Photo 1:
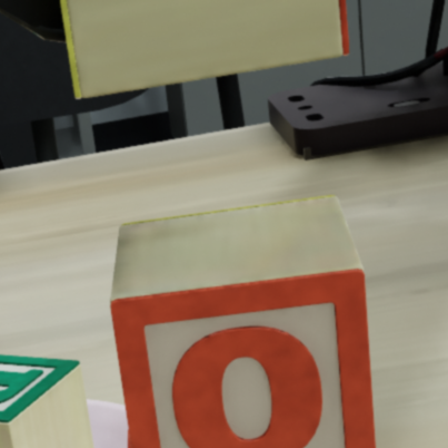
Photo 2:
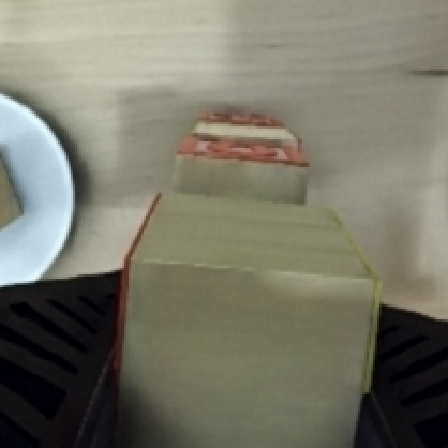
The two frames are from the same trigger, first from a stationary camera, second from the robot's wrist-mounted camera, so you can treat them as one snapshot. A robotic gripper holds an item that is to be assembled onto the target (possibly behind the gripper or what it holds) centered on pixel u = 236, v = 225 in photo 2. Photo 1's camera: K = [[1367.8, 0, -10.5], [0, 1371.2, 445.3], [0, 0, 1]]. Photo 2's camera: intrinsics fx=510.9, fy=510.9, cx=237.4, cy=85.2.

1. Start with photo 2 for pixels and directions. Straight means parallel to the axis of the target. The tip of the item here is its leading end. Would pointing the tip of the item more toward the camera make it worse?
Yes
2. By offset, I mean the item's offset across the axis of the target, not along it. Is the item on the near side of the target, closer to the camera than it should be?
No
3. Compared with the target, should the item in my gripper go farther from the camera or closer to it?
It should go closer to the camera.
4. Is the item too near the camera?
No
